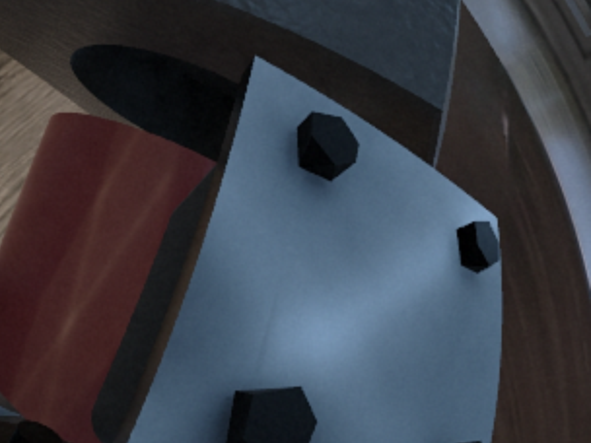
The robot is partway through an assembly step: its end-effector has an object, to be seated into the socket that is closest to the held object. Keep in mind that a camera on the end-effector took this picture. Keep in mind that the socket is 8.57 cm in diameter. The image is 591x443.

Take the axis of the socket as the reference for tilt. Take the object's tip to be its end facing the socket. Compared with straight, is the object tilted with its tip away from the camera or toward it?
It's tilted with its tip away from the camera.

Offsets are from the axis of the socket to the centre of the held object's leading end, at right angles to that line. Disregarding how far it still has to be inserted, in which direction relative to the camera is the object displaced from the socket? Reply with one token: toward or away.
away

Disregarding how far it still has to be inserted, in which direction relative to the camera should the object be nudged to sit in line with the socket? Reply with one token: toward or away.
toward

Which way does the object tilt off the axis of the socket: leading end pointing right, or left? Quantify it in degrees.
1° left

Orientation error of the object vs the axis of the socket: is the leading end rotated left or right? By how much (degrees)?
1° left
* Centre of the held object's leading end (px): (170, 180)
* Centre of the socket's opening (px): (197, 125)
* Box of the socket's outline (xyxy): [70, 44, 332, 187]
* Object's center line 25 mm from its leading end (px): (137, 253)
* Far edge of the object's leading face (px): (162, 197)
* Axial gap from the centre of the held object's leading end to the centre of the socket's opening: 17.8 mm
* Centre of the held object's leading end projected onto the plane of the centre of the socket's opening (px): (194, 129)
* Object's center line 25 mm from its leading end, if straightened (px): (135, 252)
